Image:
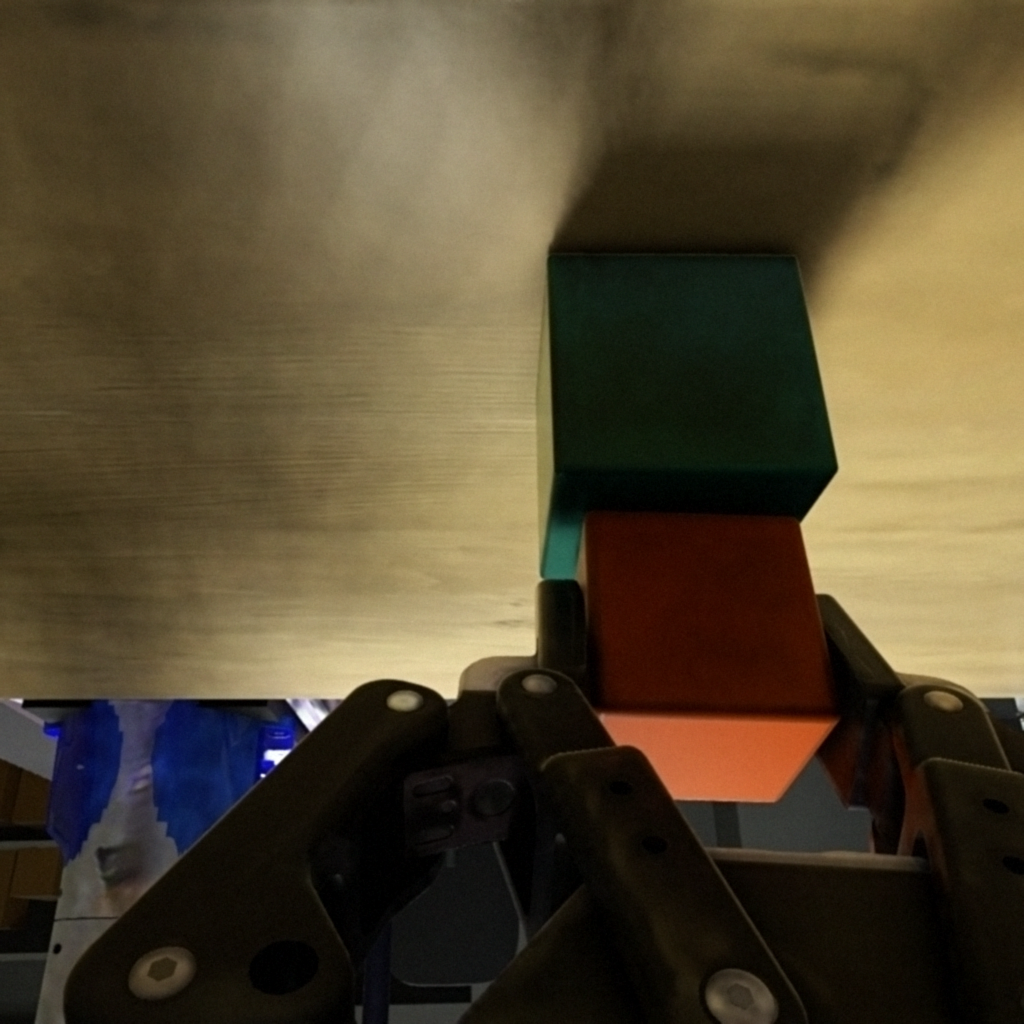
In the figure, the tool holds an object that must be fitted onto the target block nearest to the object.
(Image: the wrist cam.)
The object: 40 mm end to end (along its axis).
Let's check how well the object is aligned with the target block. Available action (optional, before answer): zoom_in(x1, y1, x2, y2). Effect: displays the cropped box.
zoom_in(360, 320, 930, 890)
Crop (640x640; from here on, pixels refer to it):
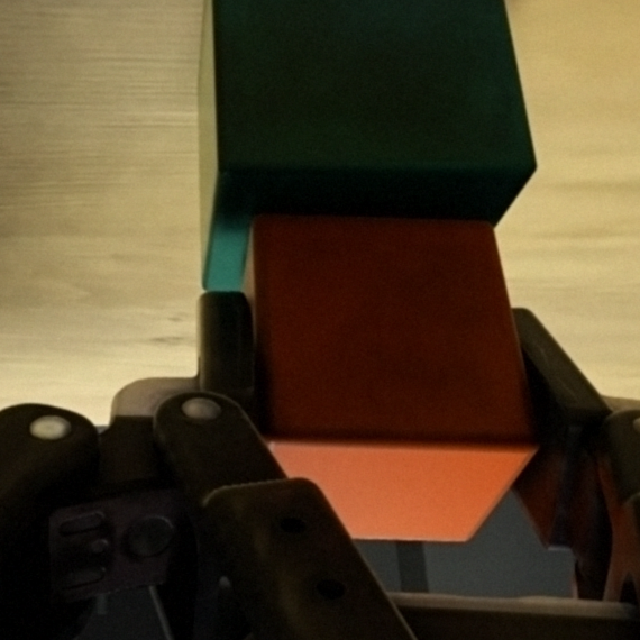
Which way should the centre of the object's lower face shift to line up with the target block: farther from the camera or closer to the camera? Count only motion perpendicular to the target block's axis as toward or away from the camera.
Closer
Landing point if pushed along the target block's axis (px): (350, 246)
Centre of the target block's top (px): (350, 239)
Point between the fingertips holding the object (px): (359, 347)
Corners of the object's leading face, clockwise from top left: (252, 208), (495, 216), (438, 337), (234, 331)
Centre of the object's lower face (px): (353, 278)
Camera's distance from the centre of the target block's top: 18.1 cm
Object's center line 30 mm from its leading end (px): (370, 437)
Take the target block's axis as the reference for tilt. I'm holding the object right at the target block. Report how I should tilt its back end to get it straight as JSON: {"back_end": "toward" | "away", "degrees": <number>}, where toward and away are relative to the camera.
{"back_end": "away", "degrees": 11}
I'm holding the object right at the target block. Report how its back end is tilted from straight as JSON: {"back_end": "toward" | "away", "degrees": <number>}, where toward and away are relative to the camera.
{"back_end": "toward", "degrees": 11}
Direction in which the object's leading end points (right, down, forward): [0.02, -0.80, 0.60]
